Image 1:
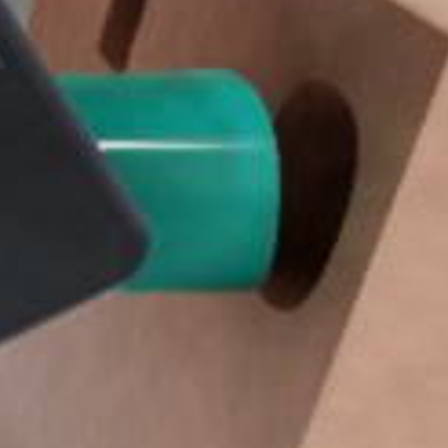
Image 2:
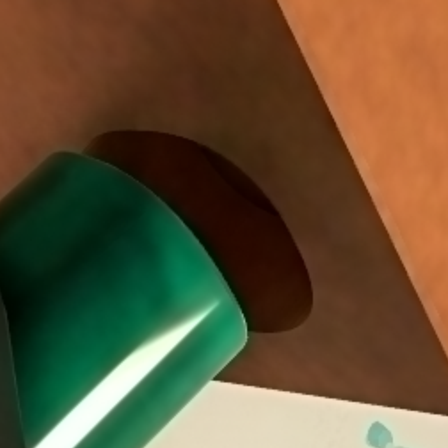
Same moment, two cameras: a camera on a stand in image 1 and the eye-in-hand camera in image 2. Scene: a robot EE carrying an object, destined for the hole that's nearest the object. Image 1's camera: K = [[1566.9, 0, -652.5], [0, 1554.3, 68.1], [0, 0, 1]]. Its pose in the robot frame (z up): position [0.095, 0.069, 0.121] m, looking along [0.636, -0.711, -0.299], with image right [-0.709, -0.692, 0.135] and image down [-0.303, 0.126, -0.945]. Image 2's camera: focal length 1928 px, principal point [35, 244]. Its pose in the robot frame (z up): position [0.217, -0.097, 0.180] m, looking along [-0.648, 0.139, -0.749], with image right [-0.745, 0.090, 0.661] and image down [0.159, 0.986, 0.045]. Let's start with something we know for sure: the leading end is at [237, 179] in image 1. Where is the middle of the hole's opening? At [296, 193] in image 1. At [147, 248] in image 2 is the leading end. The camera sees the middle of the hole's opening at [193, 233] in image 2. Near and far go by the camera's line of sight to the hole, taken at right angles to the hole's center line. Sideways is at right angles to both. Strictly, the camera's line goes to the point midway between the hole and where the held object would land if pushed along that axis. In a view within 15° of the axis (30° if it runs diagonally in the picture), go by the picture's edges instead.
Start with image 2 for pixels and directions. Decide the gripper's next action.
Swing the object's back end 5 deg right and 13 deg closer to the camera, pivoting on its leading end. Move the object 1.8 mm right and 0.9 mm farther from the camera. Then slide it straight in.
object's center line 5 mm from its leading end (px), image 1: [174, 180]
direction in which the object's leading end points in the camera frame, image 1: [0.98, -0.04, -0.19]
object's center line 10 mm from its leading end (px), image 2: [49, 342]
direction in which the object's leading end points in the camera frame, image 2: [0.70, -0.66, 0.28]
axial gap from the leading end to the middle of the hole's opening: 3.9 mm
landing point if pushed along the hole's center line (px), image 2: [178, 213]
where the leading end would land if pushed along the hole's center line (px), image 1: [287, 189]
